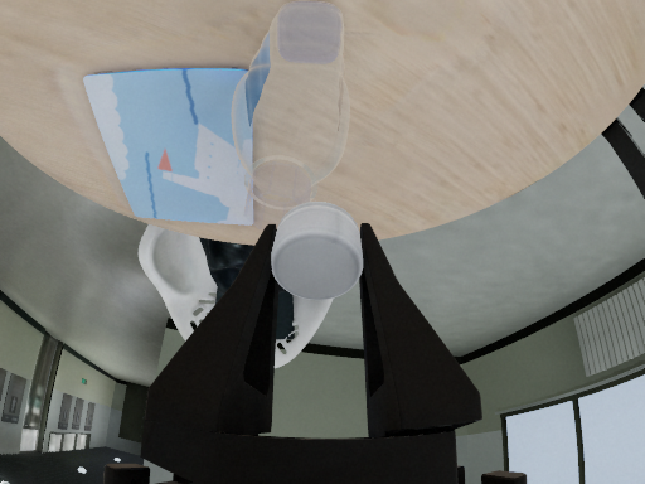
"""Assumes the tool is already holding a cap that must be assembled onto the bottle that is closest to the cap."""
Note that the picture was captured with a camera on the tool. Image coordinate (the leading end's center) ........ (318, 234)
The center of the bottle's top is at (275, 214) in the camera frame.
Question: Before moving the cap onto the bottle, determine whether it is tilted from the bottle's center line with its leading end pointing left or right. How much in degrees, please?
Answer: right, 2°
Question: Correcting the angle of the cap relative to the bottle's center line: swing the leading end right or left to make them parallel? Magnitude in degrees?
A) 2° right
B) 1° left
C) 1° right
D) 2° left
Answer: D
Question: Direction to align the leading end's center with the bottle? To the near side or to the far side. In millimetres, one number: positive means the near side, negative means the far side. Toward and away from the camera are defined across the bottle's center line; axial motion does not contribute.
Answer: 0.9
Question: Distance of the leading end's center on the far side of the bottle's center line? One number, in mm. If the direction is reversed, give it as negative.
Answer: 0.9
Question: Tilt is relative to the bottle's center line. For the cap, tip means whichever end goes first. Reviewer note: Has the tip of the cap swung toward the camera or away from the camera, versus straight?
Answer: The tip has swung 20° away from the camera.
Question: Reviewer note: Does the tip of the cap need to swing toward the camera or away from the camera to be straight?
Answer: The tip needs to swing 20° toward the camera.
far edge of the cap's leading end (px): (313, 264)
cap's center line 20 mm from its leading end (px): (316, 267)
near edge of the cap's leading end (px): (324, 199)
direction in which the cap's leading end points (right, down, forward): [0.02, -0.59, 0.81]
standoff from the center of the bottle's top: 7.2 mm
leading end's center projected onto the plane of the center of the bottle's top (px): (319, 219)
